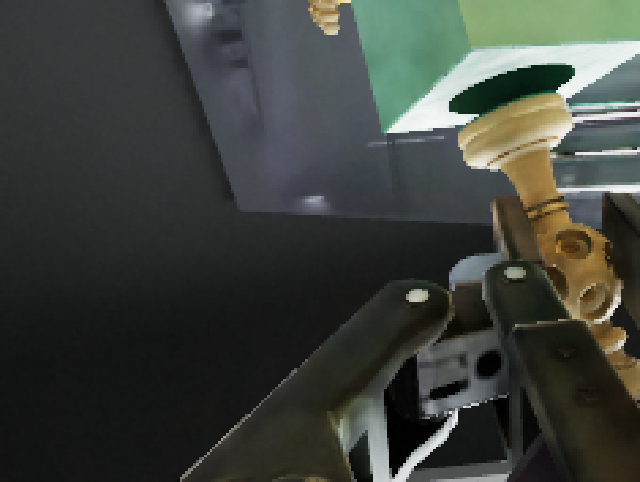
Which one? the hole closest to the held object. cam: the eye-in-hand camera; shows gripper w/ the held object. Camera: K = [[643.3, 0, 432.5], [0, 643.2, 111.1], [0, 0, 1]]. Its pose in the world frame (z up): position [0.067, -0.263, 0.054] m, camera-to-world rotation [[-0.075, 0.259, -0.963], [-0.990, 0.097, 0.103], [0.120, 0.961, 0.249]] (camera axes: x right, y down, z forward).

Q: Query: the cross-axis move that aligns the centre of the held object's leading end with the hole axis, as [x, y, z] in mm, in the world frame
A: [4.2, -2.0, -2.9]
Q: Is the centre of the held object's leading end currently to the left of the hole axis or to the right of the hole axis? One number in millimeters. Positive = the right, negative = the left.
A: -2.4
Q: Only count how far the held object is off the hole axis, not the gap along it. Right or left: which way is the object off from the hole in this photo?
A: It's off to the left.
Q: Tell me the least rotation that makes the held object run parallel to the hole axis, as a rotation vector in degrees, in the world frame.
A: [-4, 1, 2]
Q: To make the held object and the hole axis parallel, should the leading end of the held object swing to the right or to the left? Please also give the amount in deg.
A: right, 4.3°
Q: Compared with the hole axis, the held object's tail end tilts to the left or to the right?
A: right
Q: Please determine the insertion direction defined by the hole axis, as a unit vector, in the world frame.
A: [-0.49, 0.18, -0.85]
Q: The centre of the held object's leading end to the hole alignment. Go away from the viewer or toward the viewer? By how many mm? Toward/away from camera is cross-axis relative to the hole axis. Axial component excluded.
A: Hard to tell from this view: somewhere between 12.0 mm toward and 1.0 mm toward. I'd look again from closer, or from another side.
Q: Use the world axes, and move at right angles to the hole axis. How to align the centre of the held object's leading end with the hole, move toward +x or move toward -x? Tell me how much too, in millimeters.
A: Hard to tell from this view: probably between 3.0 mm -x and 10.0 mm +x. I'd look again from closer, or from another side.
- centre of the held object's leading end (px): [508, 113]
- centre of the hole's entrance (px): [511, 91]
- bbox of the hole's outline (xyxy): [448, 63, 575, 114]
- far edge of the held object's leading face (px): [512, 124]
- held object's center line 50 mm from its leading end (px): [580, 300]
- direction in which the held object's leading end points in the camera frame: [-0.32, -0.91, 0.26]
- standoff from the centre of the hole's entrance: 4.4 mm
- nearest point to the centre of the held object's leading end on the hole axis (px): [516, 106]
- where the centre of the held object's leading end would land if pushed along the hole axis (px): [504, 98]
